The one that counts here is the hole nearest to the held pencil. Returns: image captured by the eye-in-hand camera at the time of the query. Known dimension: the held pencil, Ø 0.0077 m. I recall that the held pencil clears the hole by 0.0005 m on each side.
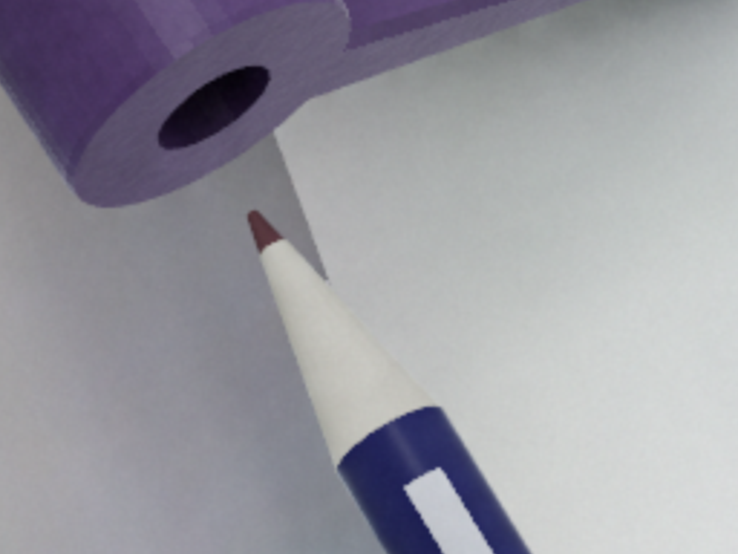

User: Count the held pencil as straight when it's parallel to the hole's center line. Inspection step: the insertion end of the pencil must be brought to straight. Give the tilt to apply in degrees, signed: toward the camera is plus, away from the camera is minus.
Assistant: 4°
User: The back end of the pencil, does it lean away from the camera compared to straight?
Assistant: No
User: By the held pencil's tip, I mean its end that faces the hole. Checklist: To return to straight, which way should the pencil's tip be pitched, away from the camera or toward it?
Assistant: The tip should be pitched 4° toward the camera.
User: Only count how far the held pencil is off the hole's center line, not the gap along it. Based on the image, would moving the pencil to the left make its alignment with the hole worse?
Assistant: Yes
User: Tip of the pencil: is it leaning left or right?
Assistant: Right.
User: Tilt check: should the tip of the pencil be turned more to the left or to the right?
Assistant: left
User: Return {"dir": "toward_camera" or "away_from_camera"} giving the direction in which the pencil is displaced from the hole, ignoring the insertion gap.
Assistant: {"dir": "toward_camera"}
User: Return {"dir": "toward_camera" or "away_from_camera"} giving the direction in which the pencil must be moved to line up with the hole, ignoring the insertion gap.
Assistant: {"dir": "away_from_camera"}
